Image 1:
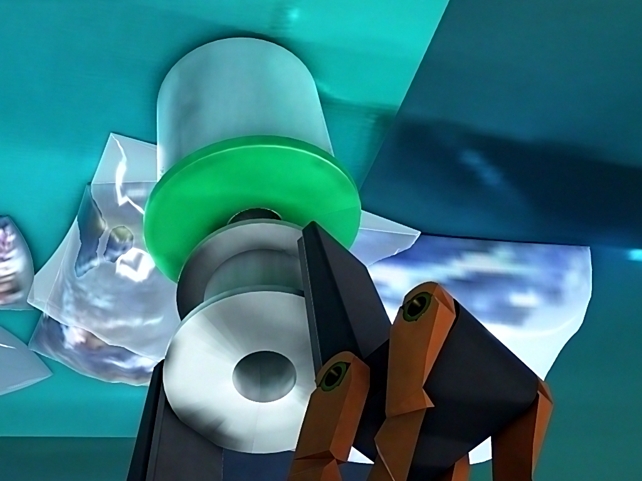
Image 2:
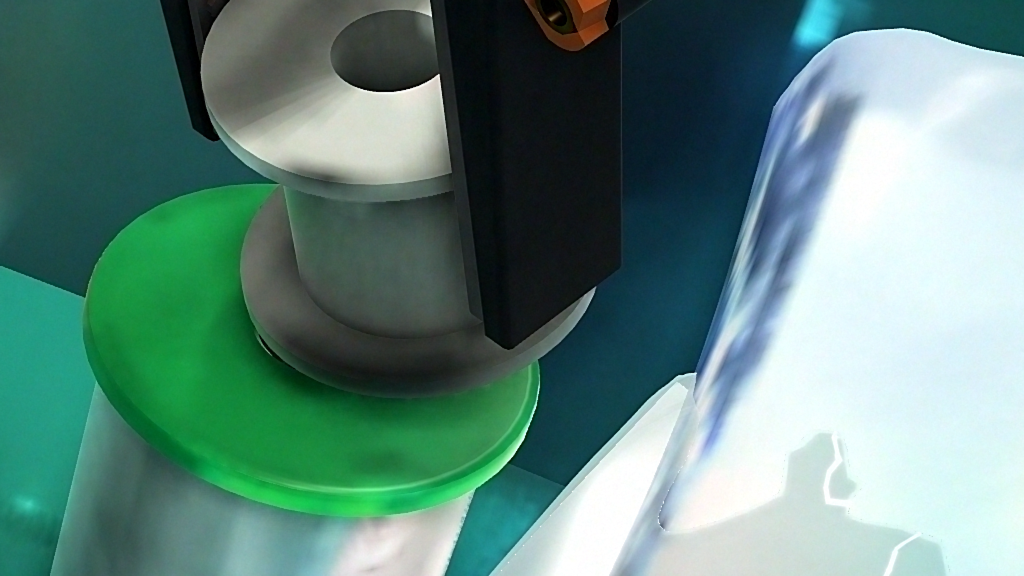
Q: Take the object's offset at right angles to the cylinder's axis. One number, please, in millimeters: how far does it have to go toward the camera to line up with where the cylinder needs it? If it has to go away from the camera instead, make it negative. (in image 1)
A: +11 mm

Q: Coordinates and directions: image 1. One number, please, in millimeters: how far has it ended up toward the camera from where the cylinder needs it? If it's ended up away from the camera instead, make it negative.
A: -11 mm

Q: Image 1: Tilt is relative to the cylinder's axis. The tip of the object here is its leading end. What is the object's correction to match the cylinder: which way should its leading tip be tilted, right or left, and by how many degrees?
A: Left, 4 degrees

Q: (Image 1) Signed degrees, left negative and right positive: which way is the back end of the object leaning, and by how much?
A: -4°

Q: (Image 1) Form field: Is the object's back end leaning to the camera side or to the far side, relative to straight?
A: The back end leans 19° to the camera side.
